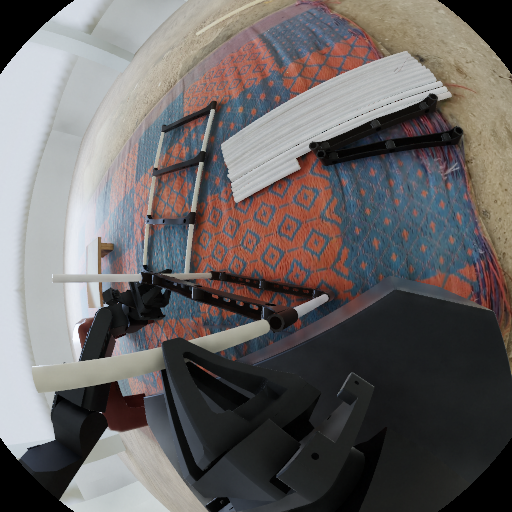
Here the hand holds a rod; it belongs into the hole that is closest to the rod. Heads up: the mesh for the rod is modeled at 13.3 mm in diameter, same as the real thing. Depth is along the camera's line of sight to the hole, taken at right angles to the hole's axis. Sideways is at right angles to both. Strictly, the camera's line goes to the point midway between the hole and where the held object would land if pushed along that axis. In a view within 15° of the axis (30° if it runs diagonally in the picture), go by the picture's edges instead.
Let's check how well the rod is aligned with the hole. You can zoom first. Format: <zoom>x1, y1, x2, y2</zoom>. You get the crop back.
<zoom>210, 280, 310, 380</zoom>
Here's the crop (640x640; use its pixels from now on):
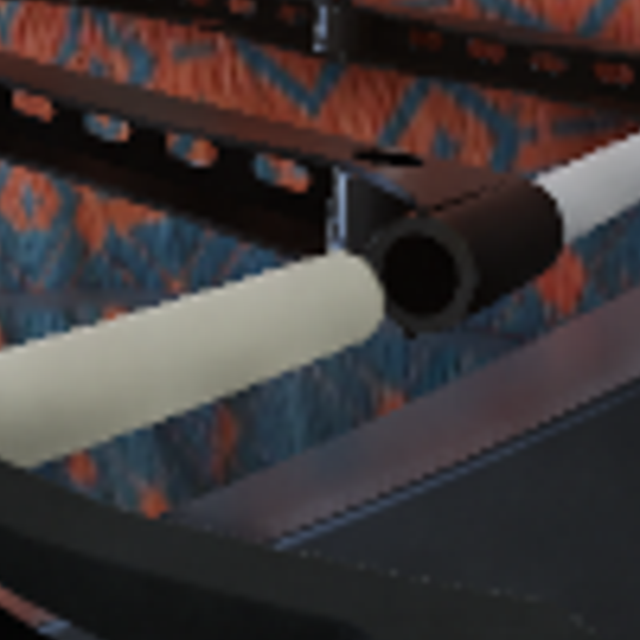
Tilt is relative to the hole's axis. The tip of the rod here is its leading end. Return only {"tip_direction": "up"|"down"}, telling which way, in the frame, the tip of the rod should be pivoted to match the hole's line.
{"tip_direction": "up"}
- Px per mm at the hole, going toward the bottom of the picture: 6.4
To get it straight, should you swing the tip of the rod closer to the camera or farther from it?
farther
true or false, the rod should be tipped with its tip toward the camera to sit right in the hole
false
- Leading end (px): [344, 297]
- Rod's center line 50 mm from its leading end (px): [81, 388]
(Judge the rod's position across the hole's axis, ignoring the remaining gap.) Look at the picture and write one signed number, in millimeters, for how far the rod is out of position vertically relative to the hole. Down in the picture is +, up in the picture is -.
-1.6 mm
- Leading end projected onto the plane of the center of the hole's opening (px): [420, 264]
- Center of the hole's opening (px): [419, 275]
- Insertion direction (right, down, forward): [0.56, 0.04, 0.83]
